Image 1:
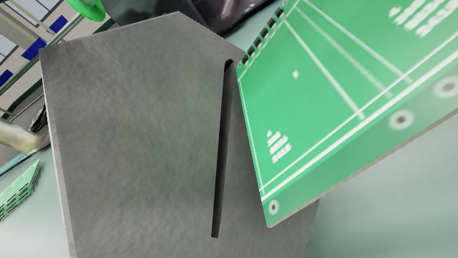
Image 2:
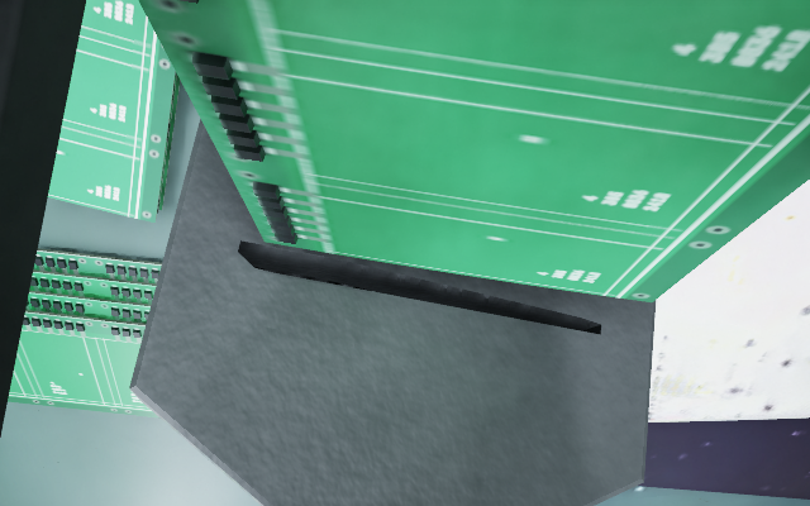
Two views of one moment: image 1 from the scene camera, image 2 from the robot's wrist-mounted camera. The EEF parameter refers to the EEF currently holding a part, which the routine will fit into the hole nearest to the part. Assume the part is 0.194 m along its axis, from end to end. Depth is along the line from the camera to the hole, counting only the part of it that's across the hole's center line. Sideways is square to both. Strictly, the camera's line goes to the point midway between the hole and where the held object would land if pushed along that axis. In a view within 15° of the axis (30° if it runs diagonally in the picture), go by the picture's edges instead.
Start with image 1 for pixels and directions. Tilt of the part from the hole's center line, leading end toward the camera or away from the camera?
Toward
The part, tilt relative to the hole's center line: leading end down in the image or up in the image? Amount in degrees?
Down, 8°
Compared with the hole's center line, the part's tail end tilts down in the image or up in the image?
Up
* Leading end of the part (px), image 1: (246, 118)
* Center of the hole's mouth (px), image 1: (225, 125)
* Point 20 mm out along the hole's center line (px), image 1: (256, 99)
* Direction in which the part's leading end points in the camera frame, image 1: [-0.55, 0.64, 0.54]
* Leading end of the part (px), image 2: (456, 270)
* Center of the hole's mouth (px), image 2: (429, 289)
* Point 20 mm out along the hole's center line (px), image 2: (460, 269)
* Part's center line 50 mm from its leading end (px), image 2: (481, 170)
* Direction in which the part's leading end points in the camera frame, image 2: [-0.01, 0.31, 0.95]
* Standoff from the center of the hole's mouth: 11.1 mm
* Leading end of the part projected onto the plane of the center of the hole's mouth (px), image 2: (440, 281)
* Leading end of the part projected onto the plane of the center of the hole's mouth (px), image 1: (230, 131)
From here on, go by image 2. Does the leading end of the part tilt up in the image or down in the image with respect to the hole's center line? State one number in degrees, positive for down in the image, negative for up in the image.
3
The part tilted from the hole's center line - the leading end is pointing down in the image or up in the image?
Down
